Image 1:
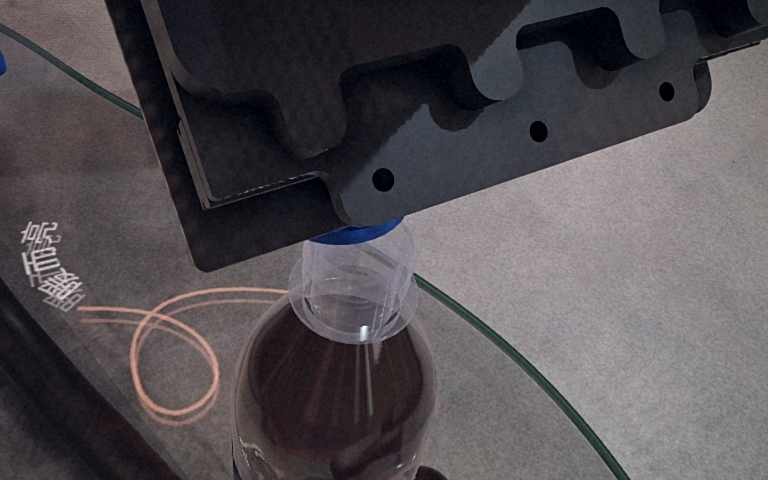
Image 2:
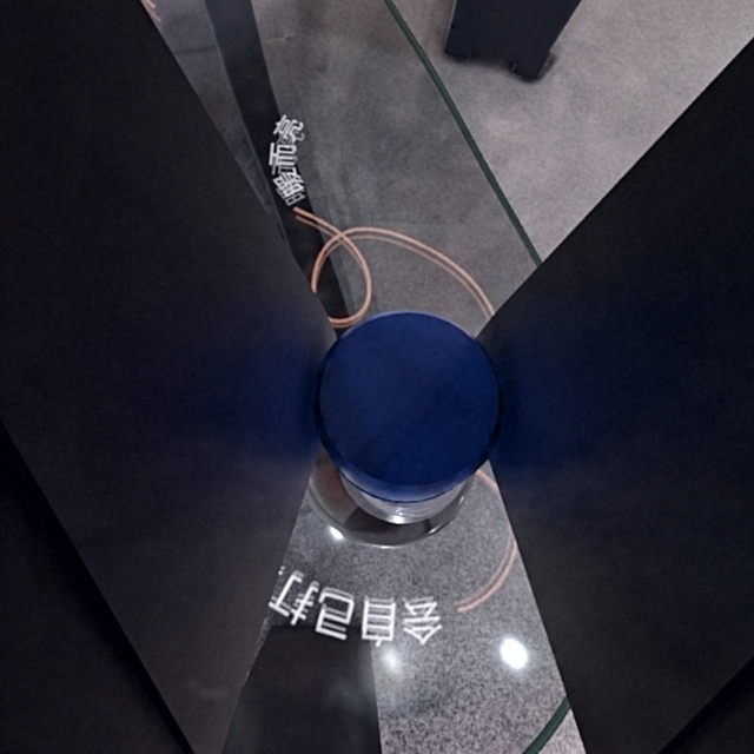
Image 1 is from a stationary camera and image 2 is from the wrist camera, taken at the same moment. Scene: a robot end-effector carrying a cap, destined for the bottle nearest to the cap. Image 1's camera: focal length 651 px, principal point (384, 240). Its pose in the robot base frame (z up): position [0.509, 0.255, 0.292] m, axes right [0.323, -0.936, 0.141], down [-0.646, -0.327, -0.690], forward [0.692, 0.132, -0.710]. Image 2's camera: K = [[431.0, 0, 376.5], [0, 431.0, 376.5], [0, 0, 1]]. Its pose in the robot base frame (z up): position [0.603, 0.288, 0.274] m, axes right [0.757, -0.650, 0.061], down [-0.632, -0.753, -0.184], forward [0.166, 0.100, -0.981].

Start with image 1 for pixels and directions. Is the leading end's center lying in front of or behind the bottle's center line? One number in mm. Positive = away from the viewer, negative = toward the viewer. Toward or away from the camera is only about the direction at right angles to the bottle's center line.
3.4
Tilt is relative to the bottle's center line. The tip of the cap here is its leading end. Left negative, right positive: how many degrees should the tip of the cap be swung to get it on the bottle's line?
-8°
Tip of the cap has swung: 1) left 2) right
2
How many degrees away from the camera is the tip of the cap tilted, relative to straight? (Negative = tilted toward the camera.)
-4°
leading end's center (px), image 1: (341, 199)
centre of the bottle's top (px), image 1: (362, 240)
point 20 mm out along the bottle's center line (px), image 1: (373, 175)
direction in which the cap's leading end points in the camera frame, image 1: [-0.01, 0.75, 0.67]
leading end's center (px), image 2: (403, 420)
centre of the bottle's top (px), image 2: (413, 453)
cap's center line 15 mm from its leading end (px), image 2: (407, 400)
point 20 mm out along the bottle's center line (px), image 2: (430, 452)
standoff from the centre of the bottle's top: 8.8 mm
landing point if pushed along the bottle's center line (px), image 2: (398, 424)
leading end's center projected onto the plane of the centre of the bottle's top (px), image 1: (338, 226)
